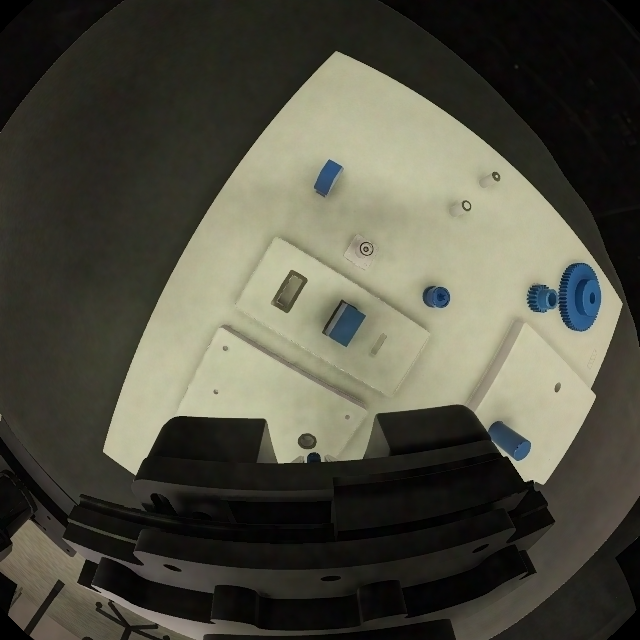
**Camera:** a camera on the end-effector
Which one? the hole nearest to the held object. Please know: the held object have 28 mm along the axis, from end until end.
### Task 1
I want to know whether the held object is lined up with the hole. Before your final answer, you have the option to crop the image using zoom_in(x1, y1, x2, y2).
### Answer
zoom_in(250, 390, 350, 490)
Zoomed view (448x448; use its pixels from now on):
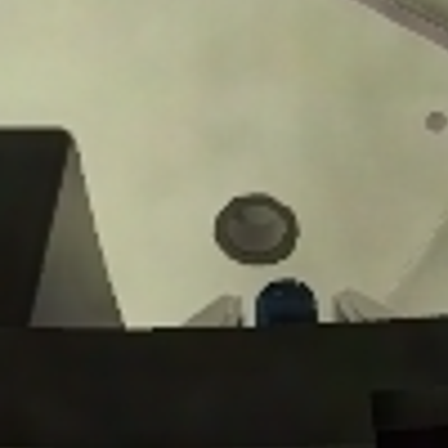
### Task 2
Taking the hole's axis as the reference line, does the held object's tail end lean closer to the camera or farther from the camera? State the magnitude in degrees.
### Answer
Unclear from this view: somewhere between 18° closer and 14° farther. A closer look or another angle would help.
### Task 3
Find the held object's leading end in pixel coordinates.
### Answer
[285, 303]
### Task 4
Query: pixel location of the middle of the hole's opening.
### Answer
[256, 231]
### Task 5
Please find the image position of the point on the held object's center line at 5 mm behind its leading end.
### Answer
[287, 319]
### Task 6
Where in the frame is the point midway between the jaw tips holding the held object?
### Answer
[283, 318]
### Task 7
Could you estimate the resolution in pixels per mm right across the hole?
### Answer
6.7
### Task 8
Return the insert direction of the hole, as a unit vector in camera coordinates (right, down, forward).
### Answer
[-0.06, -0.10, 0.99]
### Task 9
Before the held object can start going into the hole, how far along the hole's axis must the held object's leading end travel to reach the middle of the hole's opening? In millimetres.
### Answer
22.0 mm
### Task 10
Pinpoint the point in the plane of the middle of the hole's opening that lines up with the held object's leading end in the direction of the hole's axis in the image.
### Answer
[279, 226]
